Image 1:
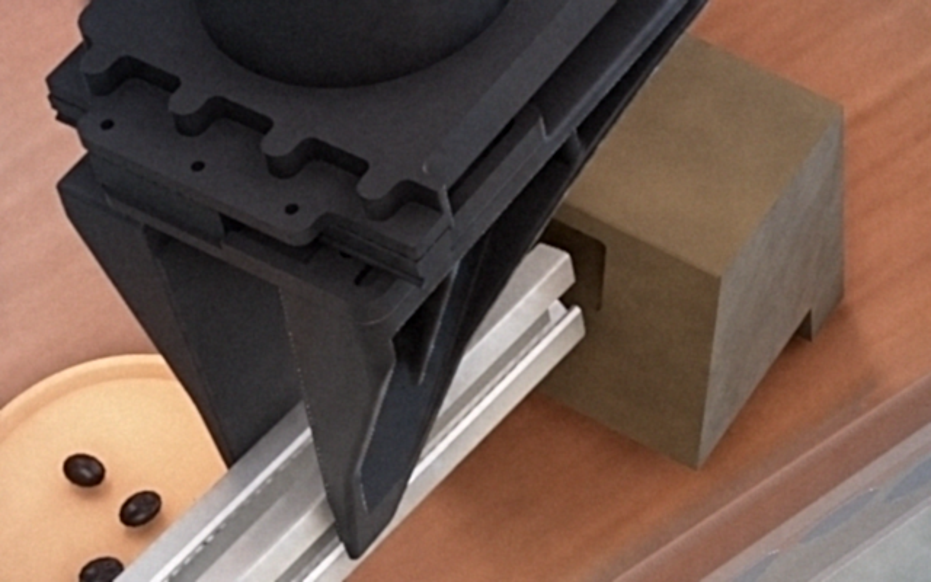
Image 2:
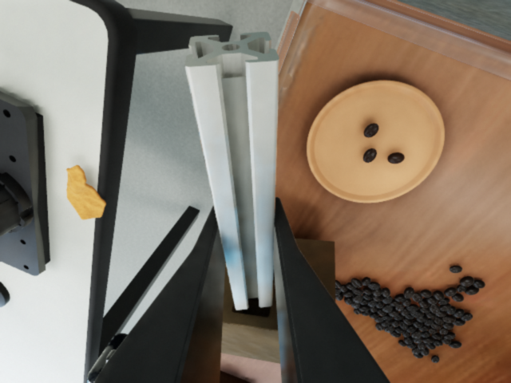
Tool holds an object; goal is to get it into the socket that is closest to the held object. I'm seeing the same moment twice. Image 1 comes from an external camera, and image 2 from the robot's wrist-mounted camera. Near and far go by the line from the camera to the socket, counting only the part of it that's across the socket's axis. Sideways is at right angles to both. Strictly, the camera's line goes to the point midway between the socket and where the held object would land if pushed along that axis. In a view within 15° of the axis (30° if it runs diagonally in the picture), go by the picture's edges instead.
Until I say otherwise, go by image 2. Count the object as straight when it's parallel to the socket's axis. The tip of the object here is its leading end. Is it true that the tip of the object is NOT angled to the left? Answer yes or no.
no
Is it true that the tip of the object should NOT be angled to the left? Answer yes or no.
yes
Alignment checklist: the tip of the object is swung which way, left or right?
left
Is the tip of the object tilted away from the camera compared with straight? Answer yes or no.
yes
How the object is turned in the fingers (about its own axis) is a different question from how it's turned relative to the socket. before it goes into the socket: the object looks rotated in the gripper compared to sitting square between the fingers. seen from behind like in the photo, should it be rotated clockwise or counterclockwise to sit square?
clockwise
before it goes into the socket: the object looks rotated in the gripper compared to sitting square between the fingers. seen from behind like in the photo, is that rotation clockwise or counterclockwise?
counterclockwise
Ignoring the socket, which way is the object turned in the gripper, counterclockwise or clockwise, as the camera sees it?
It's turned counterclockwise in the gripper.
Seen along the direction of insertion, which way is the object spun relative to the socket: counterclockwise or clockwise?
It's spun counterclockwise.
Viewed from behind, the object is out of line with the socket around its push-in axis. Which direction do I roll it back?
Clockwise
